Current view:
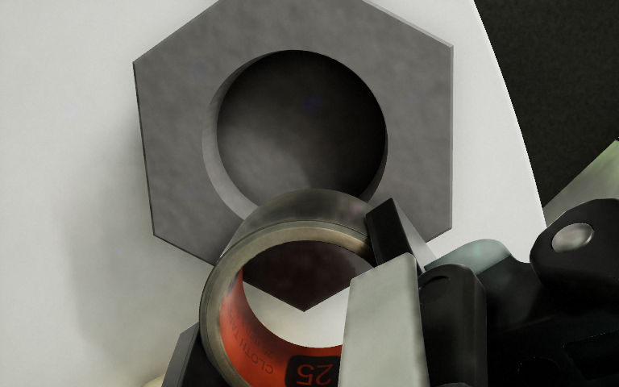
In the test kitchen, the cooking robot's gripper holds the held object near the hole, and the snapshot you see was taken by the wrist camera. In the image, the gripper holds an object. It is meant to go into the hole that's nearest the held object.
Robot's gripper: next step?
Move the object 1.5 cm left and 2.8 cm closer to the camera. Then slide it straight in.
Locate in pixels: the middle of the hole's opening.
(293, 146)
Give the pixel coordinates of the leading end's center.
(316, 278)
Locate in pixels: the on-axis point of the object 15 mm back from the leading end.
(312, 304)
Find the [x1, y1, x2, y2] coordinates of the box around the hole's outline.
[202, 50, 387, 236]
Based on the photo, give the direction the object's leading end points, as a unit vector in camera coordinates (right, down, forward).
[0.07, -0.24, 0.97]
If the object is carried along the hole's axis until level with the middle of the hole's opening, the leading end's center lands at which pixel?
(319, 266)
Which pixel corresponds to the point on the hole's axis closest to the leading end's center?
(289, 152)
